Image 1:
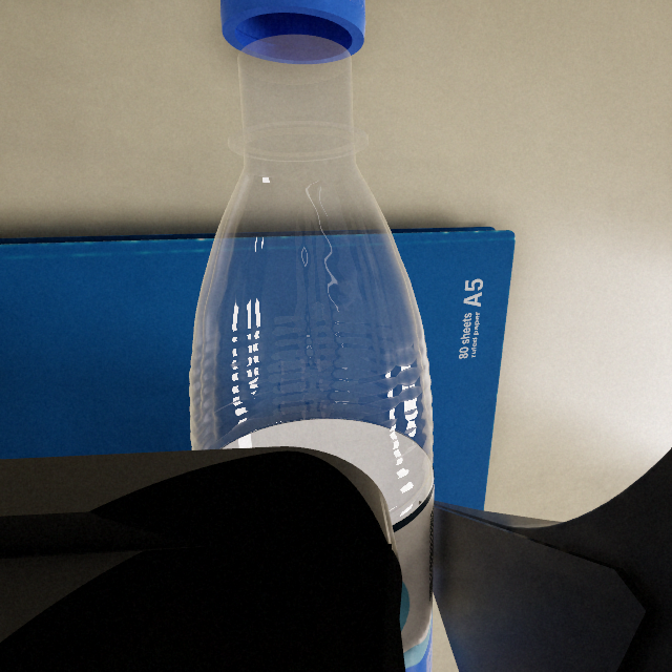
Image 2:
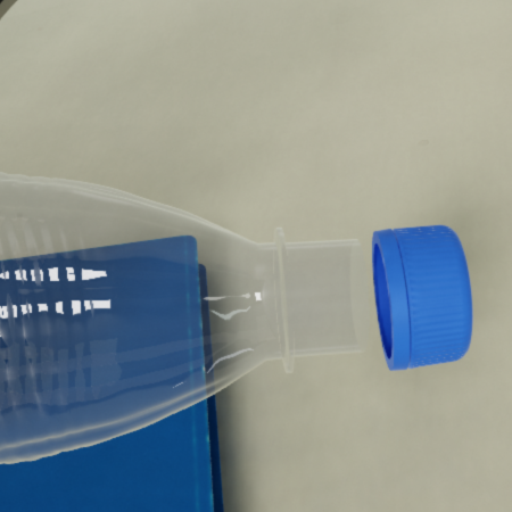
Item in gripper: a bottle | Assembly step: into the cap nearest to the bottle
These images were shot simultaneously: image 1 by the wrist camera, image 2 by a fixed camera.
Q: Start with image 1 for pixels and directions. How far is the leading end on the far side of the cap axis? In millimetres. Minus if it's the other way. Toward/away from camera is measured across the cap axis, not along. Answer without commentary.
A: -2

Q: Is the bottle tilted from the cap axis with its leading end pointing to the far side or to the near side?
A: far side

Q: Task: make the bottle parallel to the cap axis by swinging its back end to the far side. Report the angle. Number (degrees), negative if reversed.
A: +4.6

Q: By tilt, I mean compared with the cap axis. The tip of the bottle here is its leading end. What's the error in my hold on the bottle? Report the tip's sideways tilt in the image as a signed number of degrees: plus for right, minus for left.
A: -3.1°

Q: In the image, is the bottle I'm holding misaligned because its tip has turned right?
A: No

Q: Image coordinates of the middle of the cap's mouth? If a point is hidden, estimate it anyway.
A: [294, 39]

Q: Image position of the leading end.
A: [295, 62]

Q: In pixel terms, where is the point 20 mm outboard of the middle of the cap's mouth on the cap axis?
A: [294, 137]

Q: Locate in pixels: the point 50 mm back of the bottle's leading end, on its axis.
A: [307, 287]

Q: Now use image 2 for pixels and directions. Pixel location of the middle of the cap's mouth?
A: [382, 301]

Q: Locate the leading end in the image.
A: [359, 296]

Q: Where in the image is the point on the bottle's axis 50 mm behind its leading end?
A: [130, 311]

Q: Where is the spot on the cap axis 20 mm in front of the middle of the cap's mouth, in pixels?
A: [294, 312]

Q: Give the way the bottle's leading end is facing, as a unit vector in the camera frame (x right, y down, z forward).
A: [0.99, -0.09, 0.14]

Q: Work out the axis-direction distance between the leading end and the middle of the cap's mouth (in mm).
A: 5 mm

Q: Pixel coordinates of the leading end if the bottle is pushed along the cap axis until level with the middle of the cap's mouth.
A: [382, 293]

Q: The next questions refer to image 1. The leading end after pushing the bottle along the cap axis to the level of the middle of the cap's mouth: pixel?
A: [295, 35]
